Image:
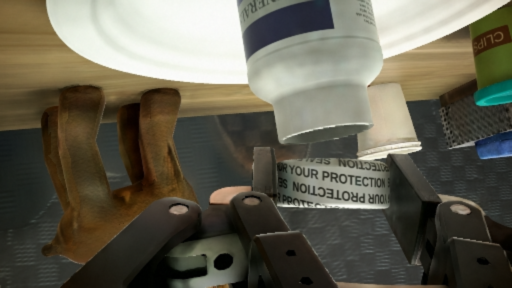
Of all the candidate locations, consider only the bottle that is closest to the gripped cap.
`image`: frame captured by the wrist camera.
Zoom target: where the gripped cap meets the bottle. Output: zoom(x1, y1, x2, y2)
zoom(250, 100, 420, 270)
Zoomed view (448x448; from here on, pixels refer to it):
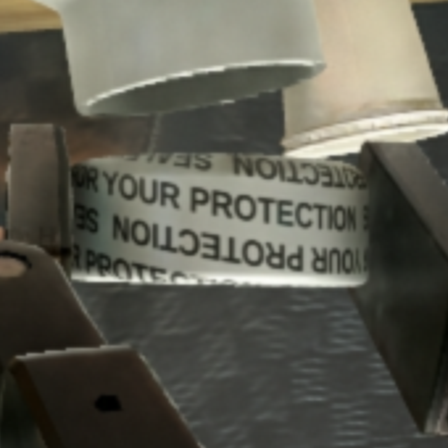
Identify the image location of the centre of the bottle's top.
(200, 91)
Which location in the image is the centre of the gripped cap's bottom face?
(211, 165)
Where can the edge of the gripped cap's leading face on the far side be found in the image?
(213, 176)
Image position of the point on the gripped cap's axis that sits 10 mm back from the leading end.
(211, 242)
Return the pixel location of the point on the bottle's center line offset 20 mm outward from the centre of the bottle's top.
(227, 246)
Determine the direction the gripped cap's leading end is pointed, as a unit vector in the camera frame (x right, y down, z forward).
[0.02, -0.99, 0.12]
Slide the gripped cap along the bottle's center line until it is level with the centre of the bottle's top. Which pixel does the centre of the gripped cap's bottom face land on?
(200, 98)
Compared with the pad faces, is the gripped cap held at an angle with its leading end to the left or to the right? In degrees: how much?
1° left
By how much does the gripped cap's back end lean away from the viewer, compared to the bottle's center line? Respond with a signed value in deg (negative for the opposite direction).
0
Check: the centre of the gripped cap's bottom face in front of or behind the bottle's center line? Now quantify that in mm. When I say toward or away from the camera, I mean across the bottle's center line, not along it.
Hard to tell from this view: somewhere between 2.0 mm in front and 9.0 mm behind. I'd look again from closer, or from another side.
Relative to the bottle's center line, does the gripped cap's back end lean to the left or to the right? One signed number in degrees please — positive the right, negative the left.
-10
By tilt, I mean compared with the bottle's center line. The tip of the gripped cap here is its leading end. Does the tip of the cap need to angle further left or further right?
Further left
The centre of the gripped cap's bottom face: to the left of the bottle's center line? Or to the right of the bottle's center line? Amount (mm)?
0.2 mm left
